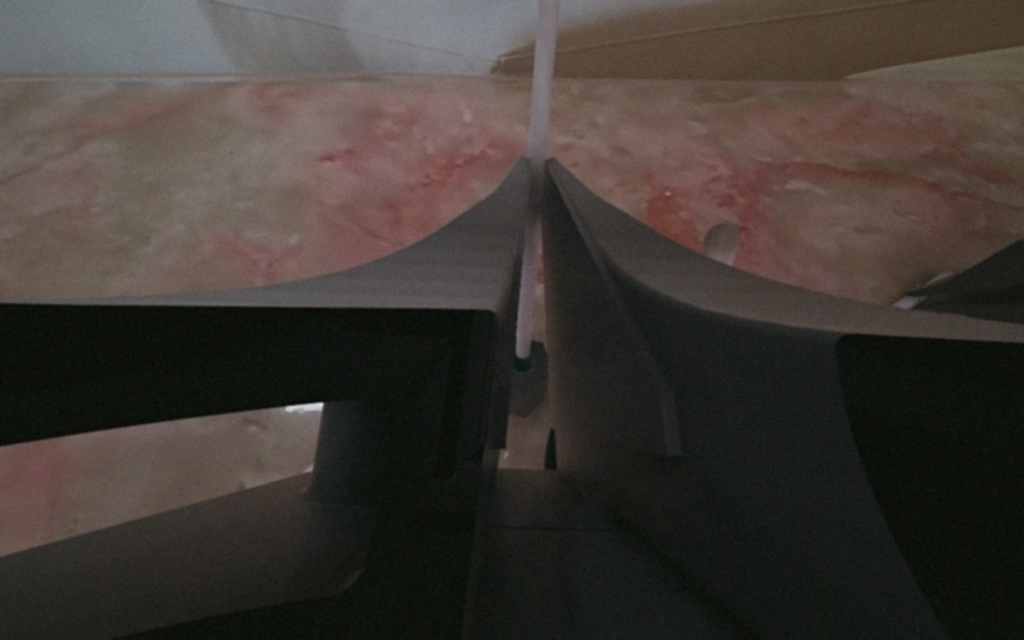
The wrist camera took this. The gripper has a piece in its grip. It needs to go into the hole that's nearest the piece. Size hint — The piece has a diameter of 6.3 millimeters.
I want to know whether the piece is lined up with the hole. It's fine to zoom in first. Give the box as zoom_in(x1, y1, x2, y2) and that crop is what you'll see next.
zoom_in(460, 310, 560, 410)
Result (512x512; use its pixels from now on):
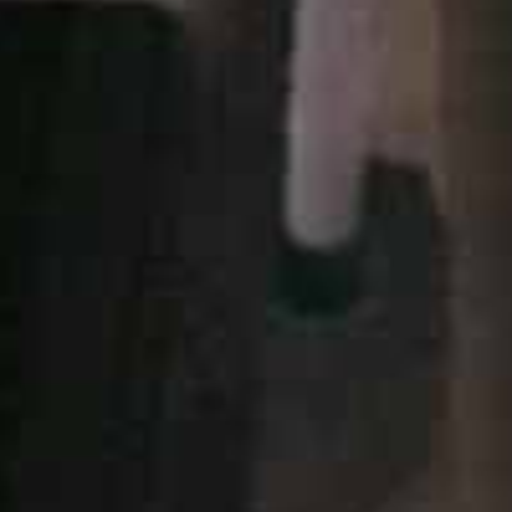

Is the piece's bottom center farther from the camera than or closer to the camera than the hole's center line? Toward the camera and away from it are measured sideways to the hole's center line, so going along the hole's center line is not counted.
farther

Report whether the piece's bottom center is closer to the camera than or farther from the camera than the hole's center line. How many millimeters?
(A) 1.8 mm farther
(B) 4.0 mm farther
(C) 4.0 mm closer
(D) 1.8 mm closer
A

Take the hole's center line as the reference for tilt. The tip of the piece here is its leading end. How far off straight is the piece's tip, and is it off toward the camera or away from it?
9.7°, toward the camera
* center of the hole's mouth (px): (319, 265)
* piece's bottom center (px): (320, 233)
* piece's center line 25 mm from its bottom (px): (333, 56)
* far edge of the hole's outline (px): (326, 213)
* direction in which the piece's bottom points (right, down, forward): [-0.02, 0.64, 0.77]
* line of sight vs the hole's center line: 24.0°
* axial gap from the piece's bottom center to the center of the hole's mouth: 3.1 mm
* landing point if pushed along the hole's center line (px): (318, 247)
